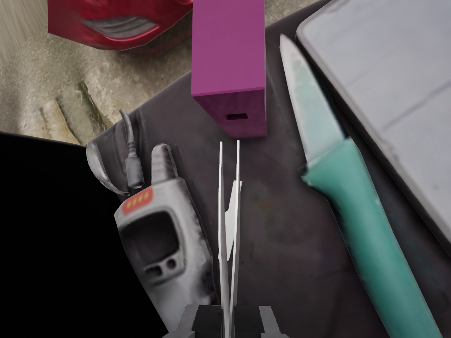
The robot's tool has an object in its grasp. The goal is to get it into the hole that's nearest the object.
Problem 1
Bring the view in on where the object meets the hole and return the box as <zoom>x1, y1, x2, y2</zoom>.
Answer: <zoom>170, 80, 300, 210</zoom>
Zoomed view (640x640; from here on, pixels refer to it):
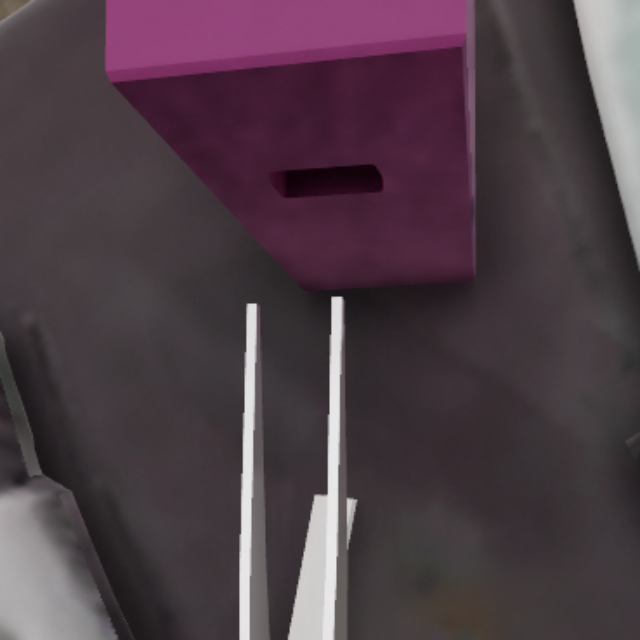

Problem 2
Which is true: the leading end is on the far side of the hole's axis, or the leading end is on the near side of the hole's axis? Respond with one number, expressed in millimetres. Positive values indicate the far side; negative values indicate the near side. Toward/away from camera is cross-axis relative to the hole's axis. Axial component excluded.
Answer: 2

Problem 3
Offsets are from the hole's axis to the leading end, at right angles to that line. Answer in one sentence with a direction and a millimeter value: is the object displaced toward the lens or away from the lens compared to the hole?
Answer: It is displaced 2 mm away from the lens.

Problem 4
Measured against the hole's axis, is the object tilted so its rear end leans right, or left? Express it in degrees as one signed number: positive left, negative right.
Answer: 0

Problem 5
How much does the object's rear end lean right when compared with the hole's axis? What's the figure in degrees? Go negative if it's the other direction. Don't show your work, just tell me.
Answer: 0

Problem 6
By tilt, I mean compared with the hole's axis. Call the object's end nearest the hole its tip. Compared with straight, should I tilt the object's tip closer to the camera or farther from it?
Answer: Closer to the camera.

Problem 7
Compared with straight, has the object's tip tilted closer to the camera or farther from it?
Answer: Farther from the camera.

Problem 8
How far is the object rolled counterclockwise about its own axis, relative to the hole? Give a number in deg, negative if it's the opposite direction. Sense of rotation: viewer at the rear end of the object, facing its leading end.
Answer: 2
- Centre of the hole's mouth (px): [326, 182]
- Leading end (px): [295, 301]
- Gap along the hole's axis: 11 mm
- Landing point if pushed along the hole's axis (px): [295, 189]
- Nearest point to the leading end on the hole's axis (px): [326, 297]
